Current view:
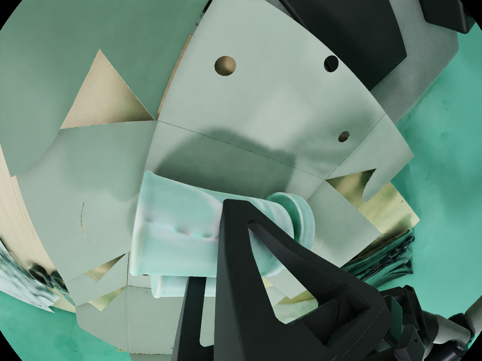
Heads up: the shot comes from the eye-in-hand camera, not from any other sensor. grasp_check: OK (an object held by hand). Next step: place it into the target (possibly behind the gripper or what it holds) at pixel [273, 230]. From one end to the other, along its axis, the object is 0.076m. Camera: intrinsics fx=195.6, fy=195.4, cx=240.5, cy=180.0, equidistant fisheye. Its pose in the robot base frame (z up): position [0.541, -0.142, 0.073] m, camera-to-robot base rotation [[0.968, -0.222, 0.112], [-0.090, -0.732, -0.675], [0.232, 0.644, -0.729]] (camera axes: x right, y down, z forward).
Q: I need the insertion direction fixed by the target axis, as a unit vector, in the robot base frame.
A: [0.83, -0.55, 0.00]
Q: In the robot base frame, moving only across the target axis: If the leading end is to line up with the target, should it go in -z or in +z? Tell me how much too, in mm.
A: 7 mm -z
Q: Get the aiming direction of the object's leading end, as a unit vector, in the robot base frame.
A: [0.84, -0.55, 0.01]
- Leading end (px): (266, 239)
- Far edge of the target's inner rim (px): (252, 229)
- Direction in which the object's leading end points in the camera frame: [0.86, 0.22, 0.46]
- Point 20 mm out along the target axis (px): (247, 227)
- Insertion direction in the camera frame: [0.86, 0.22, 0.47]
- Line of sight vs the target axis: 50.3°
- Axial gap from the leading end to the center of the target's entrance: 7 mm
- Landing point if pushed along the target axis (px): (275, 239)
